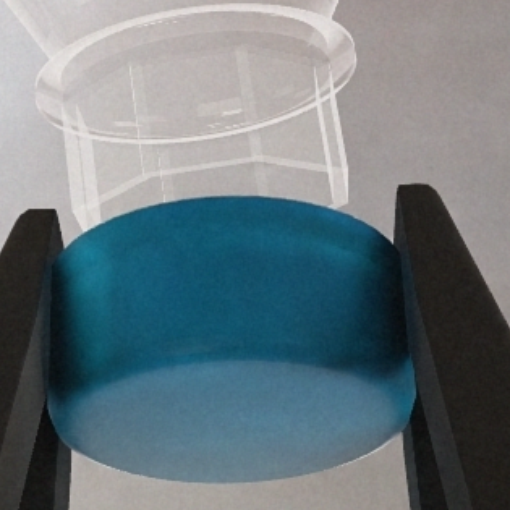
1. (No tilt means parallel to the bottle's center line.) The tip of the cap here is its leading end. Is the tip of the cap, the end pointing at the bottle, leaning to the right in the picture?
Yes

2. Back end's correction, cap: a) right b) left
a

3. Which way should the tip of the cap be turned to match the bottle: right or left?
Left

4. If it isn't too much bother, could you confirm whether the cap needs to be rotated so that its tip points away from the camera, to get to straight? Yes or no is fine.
No

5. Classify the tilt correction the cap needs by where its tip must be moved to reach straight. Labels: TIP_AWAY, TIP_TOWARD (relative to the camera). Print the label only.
TIP_TOWARD

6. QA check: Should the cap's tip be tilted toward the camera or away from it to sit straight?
The tip should be tilted 11° toward the camera.
